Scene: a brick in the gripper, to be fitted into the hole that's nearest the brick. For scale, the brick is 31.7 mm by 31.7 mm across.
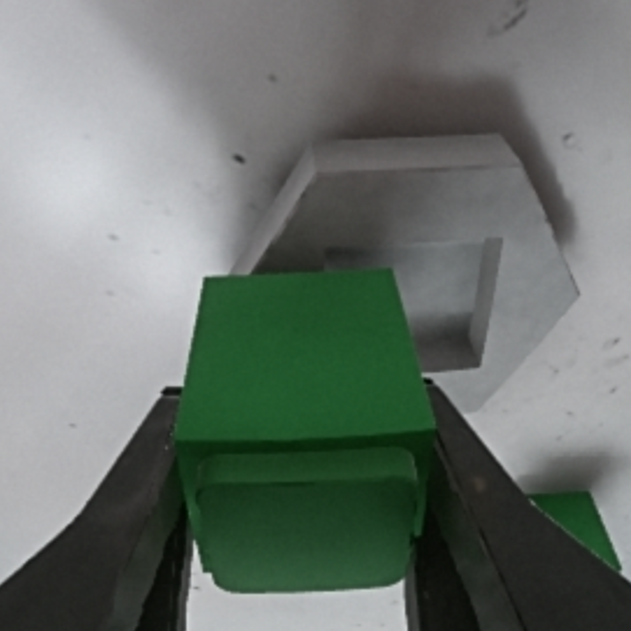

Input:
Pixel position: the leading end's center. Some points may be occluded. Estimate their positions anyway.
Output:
(301, 346)

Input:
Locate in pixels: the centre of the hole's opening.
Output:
(409, 314)

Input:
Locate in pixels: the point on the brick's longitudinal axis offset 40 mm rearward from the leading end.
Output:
(308, 525)

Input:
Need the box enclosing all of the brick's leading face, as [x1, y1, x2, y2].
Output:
[203, 267, 392, 410]

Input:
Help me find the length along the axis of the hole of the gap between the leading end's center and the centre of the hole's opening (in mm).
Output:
9 mm

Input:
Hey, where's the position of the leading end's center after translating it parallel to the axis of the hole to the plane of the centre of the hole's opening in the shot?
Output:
(299, 314)

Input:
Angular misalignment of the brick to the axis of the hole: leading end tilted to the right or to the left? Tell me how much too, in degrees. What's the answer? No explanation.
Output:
0 degrees

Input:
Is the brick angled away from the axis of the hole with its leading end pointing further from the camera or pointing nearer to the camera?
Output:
Further

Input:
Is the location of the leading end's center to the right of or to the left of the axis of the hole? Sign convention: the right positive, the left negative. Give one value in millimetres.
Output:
-21

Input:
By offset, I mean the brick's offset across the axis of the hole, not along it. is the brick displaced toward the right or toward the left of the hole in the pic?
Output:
toward the left

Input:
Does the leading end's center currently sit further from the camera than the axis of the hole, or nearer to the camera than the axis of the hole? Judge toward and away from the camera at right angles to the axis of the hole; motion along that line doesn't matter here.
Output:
Nearer

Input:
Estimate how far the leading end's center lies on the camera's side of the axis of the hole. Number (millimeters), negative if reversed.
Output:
+5

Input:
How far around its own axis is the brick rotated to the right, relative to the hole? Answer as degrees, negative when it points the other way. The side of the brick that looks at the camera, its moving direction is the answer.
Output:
-1

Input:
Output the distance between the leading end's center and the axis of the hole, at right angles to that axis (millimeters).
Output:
21 mm
